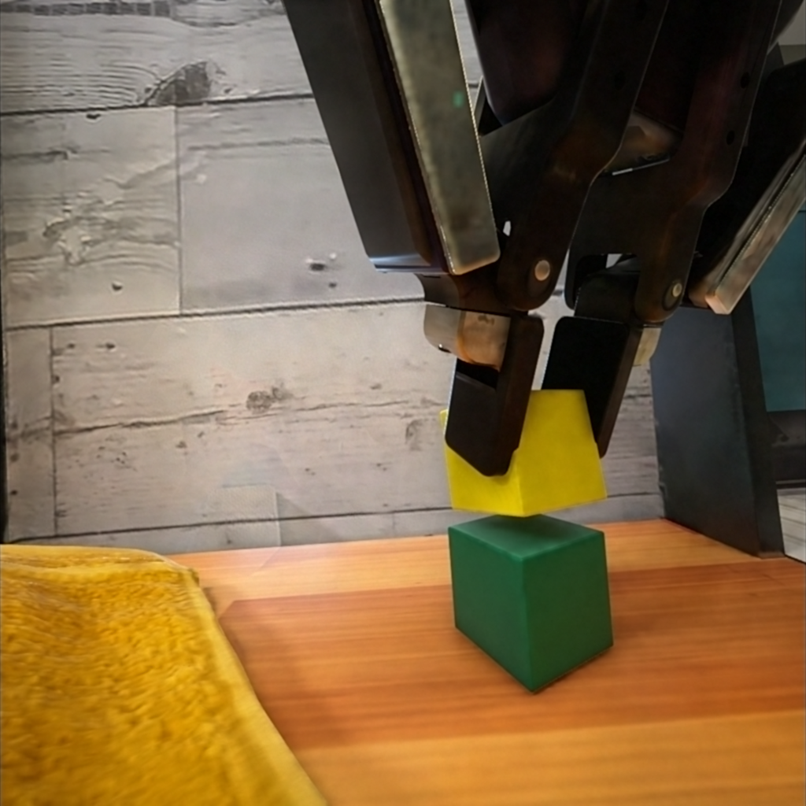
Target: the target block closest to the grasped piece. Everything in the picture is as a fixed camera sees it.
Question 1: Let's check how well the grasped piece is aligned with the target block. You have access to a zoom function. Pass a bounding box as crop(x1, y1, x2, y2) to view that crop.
crop(320, 380, 640, 700)
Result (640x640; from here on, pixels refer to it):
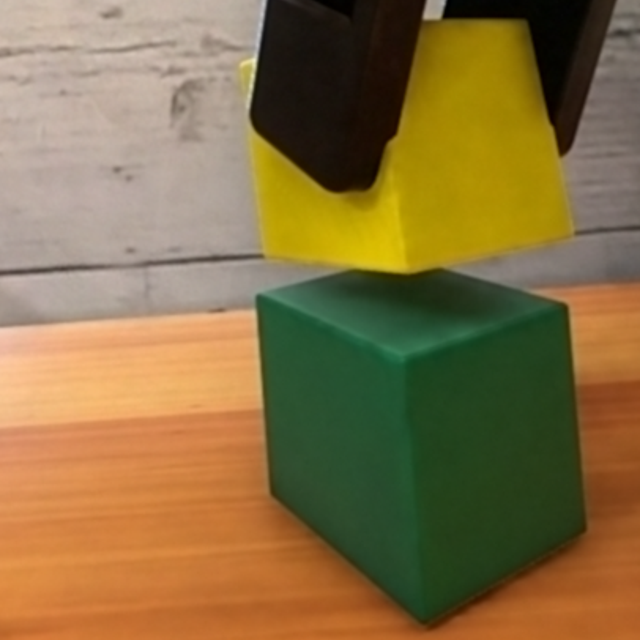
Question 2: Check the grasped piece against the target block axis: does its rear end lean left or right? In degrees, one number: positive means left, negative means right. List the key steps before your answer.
Leading end at (410, 250)
10 mm back along its center line: (398, 176)
If it were straight, that would be at (404, 177)
The difference has a component of 5.8 px left
At about 7.57 px/mm, that's 5.8 / 7.57 = 0.8 mm
Its rear end leans asin(0.8 / 10) = 5° that way, so its leading end points right
=> 5
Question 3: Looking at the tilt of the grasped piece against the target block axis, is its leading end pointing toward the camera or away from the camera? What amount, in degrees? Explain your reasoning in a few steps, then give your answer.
If it were straight, the grasped piece would be seen about 75° from end-on
It's seen about 83° from end-on
Its rear end leans 83 - 75 = 8° away from the camera, so its leading end points toward the camera
=> toward, 8°
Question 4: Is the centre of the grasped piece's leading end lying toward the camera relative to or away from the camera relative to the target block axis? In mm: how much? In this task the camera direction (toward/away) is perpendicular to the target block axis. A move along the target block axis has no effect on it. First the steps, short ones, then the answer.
Leading end at (410, 250), target block at (401, 296)
Gap along the axis ≈ 6.0 mm
Pushed straight on, it lands at (413, 294)
Its miss has a component of 2.8 px away from the camera
Scale that way ≈ 2.43 px/mm
Offset = 2.8 / 2.43 = 1.2 mm
=> away, 1.2 mm
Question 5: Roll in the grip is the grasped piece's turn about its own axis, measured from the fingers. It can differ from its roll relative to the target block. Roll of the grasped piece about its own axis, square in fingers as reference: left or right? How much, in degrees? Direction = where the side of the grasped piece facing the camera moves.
right, 1°
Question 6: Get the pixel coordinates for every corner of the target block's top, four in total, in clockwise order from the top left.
(251, 292), (401, 254), (573, 301), (402, 360)
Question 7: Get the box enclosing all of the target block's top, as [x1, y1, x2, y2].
[251, 254, 573, 360]
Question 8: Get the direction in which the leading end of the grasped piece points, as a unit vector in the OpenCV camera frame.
[0.10, 0.98, -0.17]
